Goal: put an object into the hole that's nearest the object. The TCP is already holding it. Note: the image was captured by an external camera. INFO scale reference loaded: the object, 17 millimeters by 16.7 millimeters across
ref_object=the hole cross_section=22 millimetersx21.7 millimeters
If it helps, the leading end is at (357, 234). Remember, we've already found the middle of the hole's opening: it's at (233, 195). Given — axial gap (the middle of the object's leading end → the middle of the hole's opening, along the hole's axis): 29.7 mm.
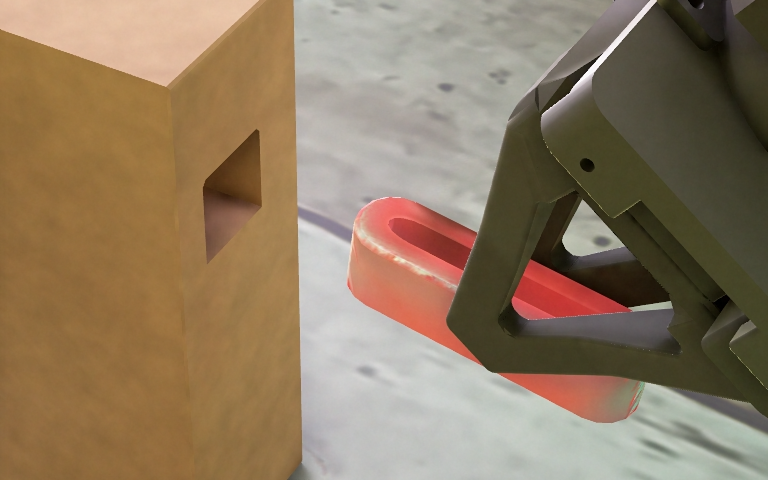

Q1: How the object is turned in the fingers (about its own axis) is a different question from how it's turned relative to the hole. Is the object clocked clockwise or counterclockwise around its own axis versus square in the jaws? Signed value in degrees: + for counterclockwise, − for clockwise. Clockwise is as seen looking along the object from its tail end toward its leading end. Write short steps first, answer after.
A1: Across its leading end, its midline runs from (344, 249) to (369, 220)
Square in the fingers, that would run from (344, 247) to (369, 221)
So it's rolled about 4° counterclockwise
So: 4
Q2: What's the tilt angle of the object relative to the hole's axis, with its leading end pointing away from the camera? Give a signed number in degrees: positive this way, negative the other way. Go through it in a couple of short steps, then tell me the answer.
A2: If it were straight, the object would be seen about 68° from end-on
It's seen about 73° from end-on
Its tail end leans 73 - 68 = 5° farther from the camera, so its leading end points closer to the camera
So: -5
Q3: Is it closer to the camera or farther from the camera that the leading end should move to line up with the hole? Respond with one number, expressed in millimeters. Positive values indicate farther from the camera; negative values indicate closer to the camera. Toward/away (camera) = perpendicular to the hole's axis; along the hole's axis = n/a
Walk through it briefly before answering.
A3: Leading end at (357, 234), hole at (233, 195)
Gap along the axis ≈ 29.7 mm
Pushed straight in, it lands at (232, 189)
Its miss has a component of 2.6 px closer to the camera
Scale that way ≈ 2.08 px/mm
Offset = 2.6 / 2.08 = 1.2 mm
So: 1.2
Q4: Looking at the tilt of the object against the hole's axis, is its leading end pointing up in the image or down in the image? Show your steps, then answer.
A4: Leading end at (357, 234)
20 mm back along its center line: (442, 278)
If it were straight, that would be at (444, 266)
The difference has a component of 11.9 px down in the image
At about 5.01 px/mm, that's 11.9 / 5.01 = 2.4 mm
Its tail end leans asin(2.4 / 20) = 7° that way, so its leading end points up in the image
So: up
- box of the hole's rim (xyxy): [202, 126, 261, 264]
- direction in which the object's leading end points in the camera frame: [-0.85, -0.44, 0.28]
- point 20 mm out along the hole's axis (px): (316, 225)
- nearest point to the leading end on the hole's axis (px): (357, 240)
